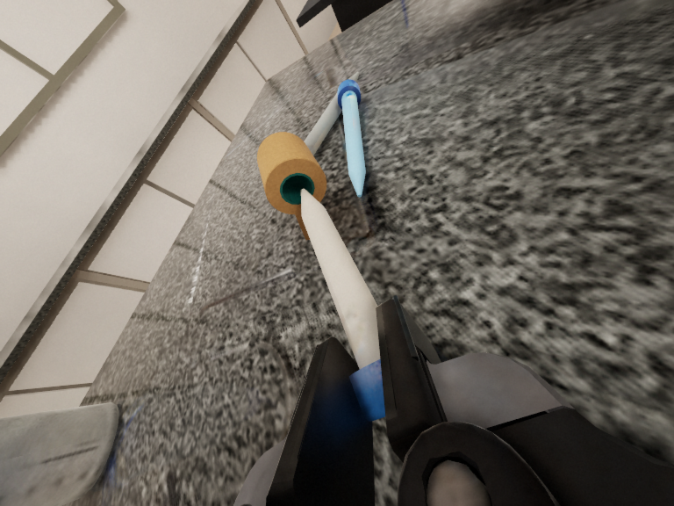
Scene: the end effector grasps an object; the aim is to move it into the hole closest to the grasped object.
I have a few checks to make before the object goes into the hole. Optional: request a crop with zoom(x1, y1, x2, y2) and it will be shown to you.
zoom(250, 140, 350, 240)
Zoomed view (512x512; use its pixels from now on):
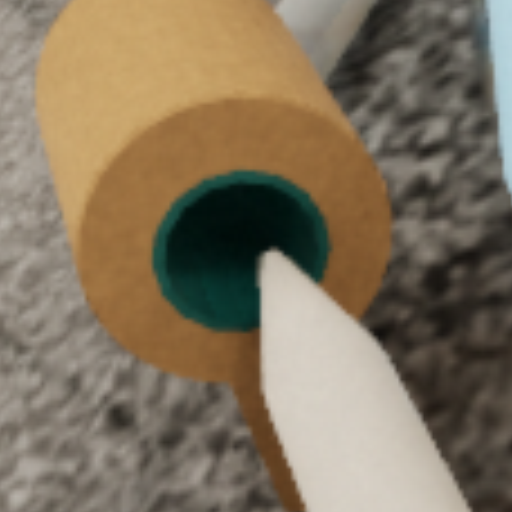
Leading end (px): (272, 261)
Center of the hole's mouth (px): (243, 256)
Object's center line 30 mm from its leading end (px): (350, 432)
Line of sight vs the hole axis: 33.7°
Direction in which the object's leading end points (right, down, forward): [-0.35, -0.74, 0.57]
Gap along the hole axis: 2.9 mm
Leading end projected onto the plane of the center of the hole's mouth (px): (265, 247)
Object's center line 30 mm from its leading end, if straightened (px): (350, 430)
